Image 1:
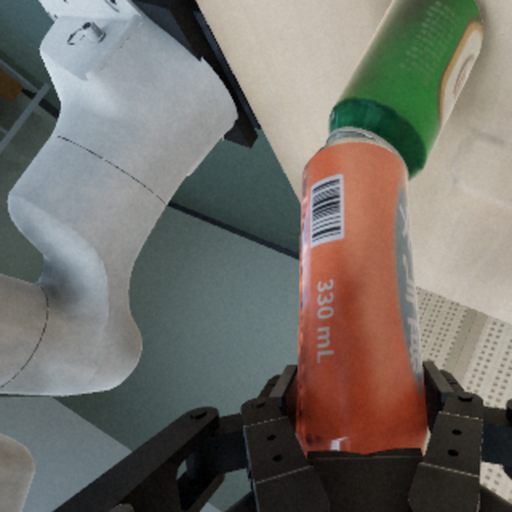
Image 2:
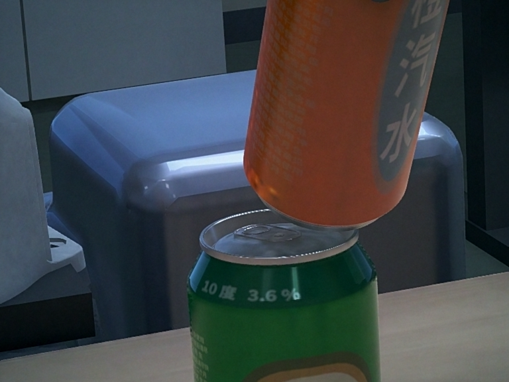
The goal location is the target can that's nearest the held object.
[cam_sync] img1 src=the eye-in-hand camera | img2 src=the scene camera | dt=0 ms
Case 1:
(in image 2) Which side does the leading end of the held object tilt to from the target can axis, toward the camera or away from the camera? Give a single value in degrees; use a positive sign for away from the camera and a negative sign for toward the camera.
25
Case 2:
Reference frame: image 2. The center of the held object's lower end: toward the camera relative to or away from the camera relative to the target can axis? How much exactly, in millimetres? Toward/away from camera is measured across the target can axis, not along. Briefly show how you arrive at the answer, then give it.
Image 2: leading end at (322, 184), target can at (278, 231)
Image 1: leading end at (353, 170), target can at (365, 167)
Let g be the gap along the axis, d the offset away from image 2's camera, and s the offset to the right in image 2
s ≈ 15.9 mm
In image 2 it looks 15.2 mm out along the axis: 0.95 g + 0.31 d = 15.2
In image 1 it looks -4.7 mm across the axis (right is positive): -1.0 d - 0.05 s = -4.7
Solving: g = 14.7 mm, d = 3.9 mm
Answer: Away, 3.9 mm
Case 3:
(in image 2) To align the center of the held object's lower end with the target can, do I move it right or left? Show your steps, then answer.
Leading end at (322, 184), target can at (278, 231)
Gap along the axis ≈ 14.8 mm
Pushed straight on, it lands at (324, 225)
Its miss has a component of 46.0 px right
Scale that way ≈ 2.9 px/mm
Offset = 46.0 / 2.9 = 15.9 mm
Answer: Left
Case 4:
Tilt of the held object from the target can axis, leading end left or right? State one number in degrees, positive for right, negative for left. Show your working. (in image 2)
Leading end at (322, 184)
50 mm back along its center line: (344, 71)
If it were straight, that would be at (314, 42)
The difference has a component of 26.4 px right
At about 3.02 px/mm, that's 26.4 / 3.02 = 8.7 mm
Its tail end leans asin(8.7 / 50) = 10° that way, so its leading end points left
Answer: -10
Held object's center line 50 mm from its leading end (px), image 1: (356, 253)
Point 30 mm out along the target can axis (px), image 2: (273, 147)
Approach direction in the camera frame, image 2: [0.06, 0.95, 0.29]
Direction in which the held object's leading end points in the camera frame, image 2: [-0.12, 0.74, 0.67]
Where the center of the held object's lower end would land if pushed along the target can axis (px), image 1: (365, 148)
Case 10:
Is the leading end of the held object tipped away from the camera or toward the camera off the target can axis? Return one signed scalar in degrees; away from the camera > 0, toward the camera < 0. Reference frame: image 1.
13
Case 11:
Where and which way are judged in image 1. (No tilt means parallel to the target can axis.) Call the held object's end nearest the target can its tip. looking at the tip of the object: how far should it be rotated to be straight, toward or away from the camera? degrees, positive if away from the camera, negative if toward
-13°
